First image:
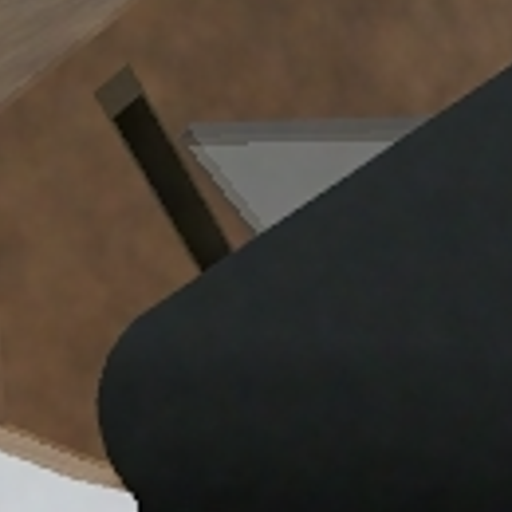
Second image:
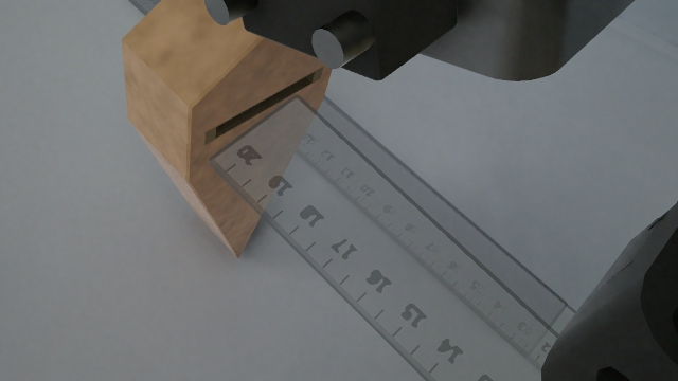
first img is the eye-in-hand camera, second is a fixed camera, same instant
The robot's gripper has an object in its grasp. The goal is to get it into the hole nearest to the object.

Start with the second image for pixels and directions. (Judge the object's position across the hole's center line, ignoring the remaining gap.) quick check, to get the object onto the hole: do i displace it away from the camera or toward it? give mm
toward the camera, 2.2 mm

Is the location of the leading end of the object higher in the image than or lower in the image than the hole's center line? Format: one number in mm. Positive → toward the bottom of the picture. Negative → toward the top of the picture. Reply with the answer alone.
6.0

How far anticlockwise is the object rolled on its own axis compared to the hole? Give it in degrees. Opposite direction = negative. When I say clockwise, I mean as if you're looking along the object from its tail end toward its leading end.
8

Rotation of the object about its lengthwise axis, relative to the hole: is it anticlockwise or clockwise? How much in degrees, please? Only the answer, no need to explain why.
8° anticlockwise

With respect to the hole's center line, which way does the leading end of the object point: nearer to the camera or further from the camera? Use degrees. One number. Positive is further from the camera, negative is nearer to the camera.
-4
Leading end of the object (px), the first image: (264, 239)
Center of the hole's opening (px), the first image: (204, 240)
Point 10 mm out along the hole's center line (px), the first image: (278, 248)
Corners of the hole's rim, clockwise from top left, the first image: (112, 118), (141, 93), (289, 352), (263, 378)
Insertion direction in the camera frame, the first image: [-0.79, -0.07, 0.62]
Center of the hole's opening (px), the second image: (267, 103)
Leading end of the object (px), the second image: (253, 126)
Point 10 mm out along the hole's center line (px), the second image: (297, 131)
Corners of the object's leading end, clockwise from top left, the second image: (207, 159), (297, 93), (296, 97), (207, 162)
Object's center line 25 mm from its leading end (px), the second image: (330, 200)
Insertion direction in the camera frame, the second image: [-0.69, -0.67, 0.27]
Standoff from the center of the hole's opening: 0.6 mm
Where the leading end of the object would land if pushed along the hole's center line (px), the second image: (252, 125)
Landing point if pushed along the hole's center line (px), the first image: (260, 238)
